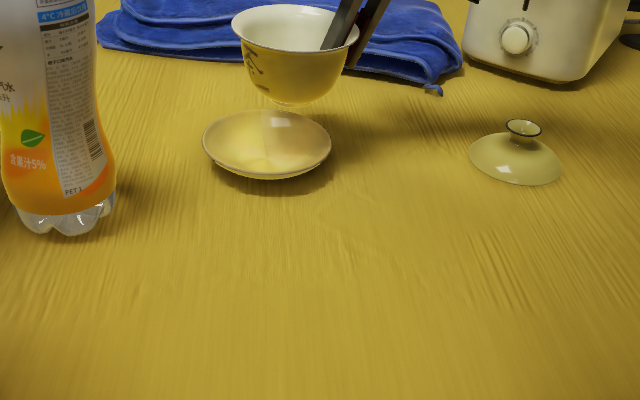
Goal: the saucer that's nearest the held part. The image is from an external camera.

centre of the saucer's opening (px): [267, 138]
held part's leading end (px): [291, 97]
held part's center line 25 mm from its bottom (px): [293, 66]
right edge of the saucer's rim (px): [329, 141]
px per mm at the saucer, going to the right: 1.4
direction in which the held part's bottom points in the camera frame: [-0.08, 0.81, 0.58]
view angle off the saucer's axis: 60 degrees
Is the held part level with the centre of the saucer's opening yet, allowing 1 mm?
no
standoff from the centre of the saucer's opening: 23.6 mm
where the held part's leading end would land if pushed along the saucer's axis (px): [290, 125]
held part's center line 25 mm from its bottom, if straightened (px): [293, 66]
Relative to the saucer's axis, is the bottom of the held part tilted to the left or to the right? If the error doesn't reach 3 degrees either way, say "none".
none
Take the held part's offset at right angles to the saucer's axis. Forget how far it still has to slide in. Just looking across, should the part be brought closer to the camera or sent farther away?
closer
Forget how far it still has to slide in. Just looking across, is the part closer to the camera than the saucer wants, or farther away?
farther away
